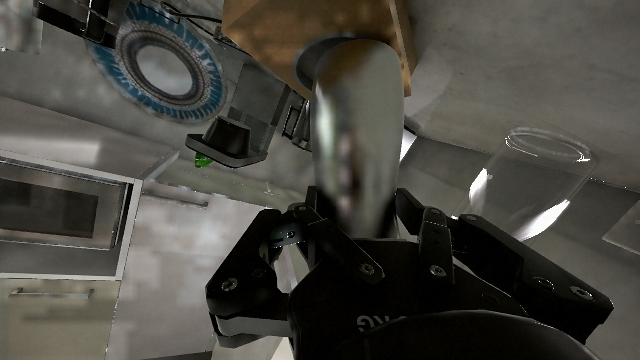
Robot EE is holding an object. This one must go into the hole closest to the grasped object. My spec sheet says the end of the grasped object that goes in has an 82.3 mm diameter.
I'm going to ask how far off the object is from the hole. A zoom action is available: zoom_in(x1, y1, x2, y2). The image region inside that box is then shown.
zoom_in(170, 0, 490, 320)
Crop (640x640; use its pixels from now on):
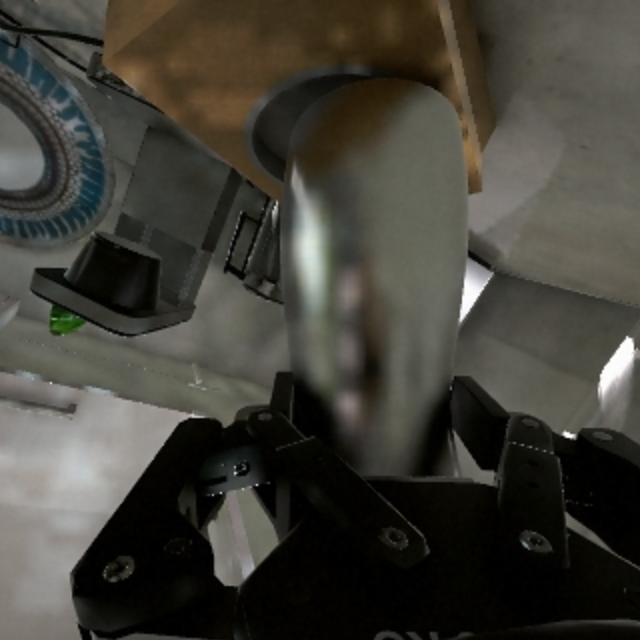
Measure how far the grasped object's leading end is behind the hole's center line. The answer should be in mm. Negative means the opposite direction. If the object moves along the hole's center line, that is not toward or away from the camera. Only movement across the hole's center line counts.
-7
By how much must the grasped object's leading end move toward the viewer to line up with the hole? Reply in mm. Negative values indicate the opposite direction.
-7
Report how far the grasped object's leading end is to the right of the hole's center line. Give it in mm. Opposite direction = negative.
+17
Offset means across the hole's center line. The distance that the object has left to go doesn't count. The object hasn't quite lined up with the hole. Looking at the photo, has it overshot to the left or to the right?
It has overshot to the right.
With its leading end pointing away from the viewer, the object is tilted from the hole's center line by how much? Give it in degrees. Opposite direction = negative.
-1
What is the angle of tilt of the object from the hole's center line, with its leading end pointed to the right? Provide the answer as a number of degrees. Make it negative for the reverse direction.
+1
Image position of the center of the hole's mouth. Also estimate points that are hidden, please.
(336, 147)
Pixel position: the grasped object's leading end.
(371, 142)
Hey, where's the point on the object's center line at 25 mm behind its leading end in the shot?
(371, 191)
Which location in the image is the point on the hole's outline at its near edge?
(332, 74)
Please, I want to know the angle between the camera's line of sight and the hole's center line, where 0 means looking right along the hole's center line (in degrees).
54 deg
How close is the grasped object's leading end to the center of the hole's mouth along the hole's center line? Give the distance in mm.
4 mm
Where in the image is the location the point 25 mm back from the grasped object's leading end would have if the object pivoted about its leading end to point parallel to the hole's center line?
(371, 190)
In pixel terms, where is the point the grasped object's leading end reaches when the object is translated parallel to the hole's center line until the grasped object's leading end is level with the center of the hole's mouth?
(371, 134)
